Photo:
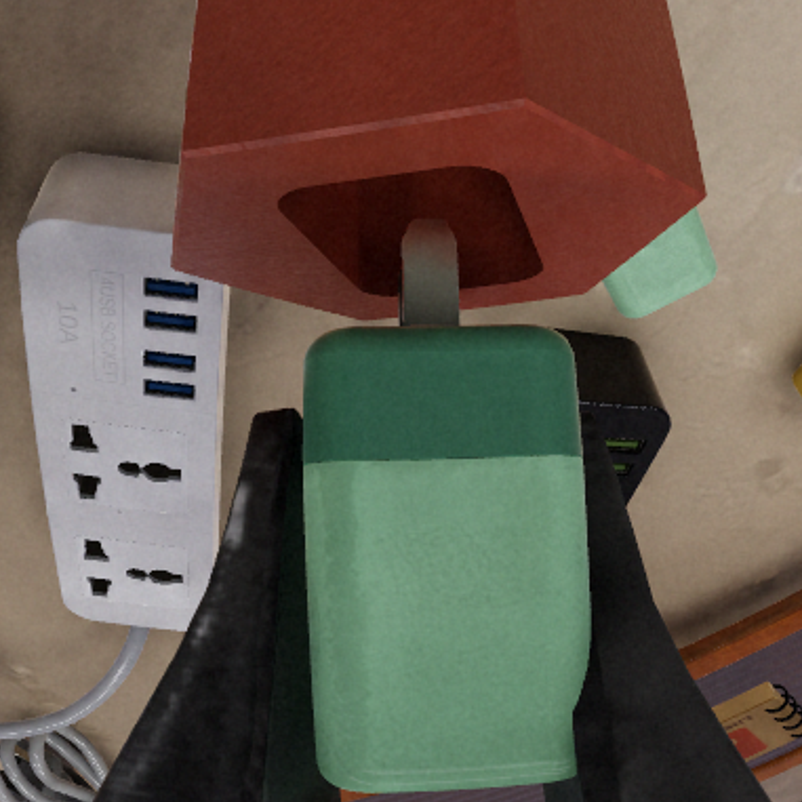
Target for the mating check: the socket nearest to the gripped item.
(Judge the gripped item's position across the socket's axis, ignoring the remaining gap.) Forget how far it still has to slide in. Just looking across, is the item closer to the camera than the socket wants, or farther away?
closer
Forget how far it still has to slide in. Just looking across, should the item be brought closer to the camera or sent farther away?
farther away
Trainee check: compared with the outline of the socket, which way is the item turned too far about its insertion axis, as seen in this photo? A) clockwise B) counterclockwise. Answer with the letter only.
A
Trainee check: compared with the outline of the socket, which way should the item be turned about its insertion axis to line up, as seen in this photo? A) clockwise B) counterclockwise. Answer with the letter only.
B
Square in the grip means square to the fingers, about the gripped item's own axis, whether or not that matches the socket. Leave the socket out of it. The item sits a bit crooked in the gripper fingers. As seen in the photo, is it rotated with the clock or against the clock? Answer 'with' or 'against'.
with
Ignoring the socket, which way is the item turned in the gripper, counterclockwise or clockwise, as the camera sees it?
It's turned clockwise in the gripper.
